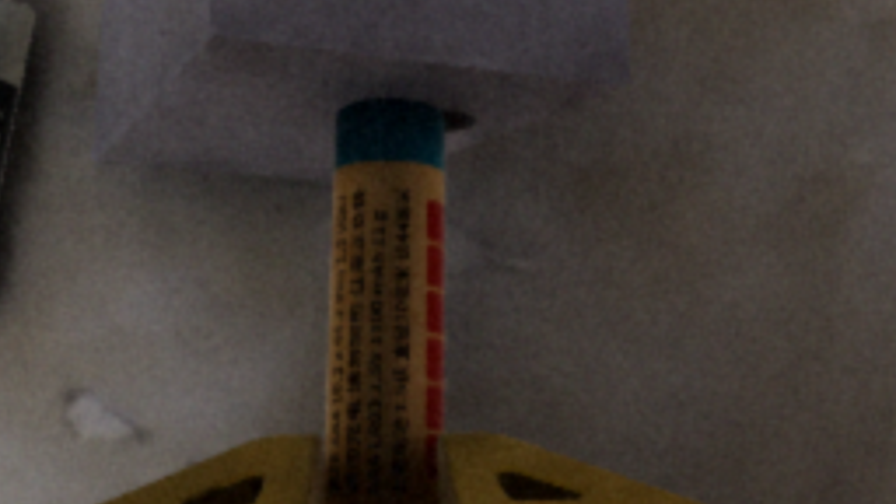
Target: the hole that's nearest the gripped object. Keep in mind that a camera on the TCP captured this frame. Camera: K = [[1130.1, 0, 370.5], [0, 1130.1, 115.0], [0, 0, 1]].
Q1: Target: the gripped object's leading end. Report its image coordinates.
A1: (390, 109)
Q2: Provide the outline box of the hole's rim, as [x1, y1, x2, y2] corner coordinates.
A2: [355, 107, 476, 133]
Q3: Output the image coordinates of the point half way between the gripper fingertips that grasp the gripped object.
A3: (381, 490)
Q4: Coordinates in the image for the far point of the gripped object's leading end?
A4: (390, 125)
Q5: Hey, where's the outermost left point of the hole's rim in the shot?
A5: (354, 120)
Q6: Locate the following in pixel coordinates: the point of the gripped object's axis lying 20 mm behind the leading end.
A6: (386, 328)
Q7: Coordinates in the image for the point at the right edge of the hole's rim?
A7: (476, 122)
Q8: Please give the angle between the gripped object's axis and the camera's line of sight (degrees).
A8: 72
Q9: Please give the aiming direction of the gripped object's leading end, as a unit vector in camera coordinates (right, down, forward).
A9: [0.02, -0.95, 0.30]
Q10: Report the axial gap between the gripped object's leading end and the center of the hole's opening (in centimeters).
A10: 0.08
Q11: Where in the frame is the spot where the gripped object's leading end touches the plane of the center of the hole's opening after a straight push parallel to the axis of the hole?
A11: (390, 100)
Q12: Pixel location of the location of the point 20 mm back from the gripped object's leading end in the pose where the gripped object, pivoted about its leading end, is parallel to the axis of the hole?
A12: (386, 330)
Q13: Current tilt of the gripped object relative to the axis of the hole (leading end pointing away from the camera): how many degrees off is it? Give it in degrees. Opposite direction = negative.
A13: 5
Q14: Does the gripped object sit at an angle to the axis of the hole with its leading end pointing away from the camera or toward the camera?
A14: Away
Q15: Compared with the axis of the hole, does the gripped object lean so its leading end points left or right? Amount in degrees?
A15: 0°
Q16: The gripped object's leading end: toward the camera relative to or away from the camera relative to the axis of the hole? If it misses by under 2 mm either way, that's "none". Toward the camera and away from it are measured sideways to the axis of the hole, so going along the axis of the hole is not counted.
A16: Toward
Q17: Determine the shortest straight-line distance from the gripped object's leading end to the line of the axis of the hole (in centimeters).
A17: 0.93
